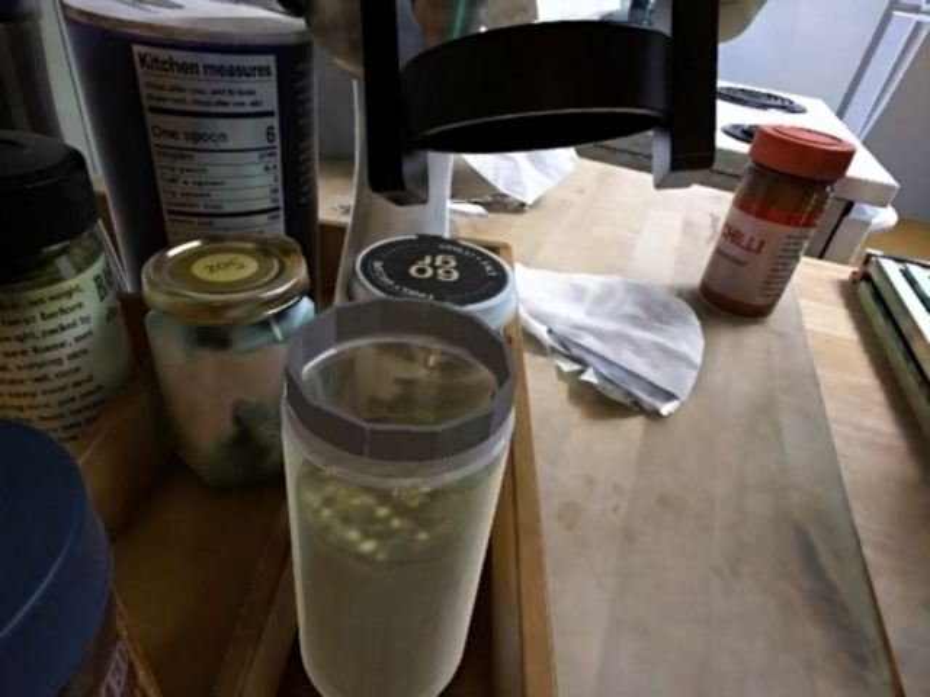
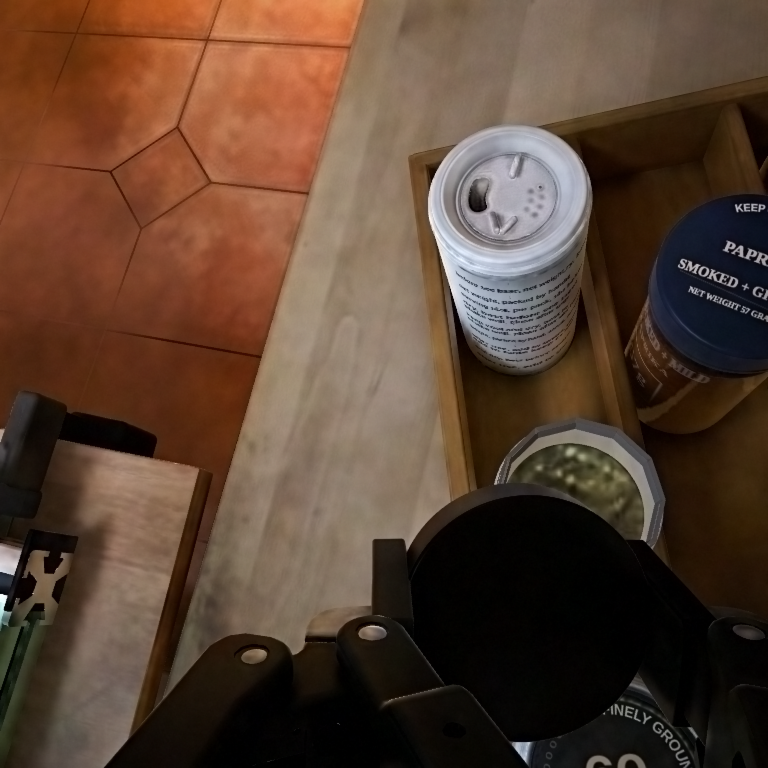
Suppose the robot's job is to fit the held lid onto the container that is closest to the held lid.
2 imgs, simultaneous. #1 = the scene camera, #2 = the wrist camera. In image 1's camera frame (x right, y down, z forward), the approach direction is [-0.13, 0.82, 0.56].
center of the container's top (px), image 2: (578, 497)
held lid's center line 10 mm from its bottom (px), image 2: (524, 616)
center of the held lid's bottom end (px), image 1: (536, 136)
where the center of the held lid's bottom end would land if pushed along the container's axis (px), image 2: (517, 596)
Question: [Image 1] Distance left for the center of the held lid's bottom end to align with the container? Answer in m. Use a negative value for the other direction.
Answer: 0.019
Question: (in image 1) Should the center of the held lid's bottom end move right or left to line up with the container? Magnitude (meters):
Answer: 0.019 m left
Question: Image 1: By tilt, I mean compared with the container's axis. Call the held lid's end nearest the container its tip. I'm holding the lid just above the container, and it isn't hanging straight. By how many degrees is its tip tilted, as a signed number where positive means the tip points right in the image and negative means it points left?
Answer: 12°
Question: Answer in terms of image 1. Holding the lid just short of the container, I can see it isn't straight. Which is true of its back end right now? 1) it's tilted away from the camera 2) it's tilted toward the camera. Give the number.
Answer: 1
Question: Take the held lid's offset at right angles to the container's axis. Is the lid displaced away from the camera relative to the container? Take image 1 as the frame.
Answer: Yes
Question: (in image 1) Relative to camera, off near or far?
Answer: Far
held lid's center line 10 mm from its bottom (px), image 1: (534, 81)
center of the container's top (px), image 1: (404, 353)
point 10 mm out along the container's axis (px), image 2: (580, 492)
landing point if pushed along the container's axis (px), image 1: (503, 305)
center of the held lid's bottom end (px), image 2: (512, 598)
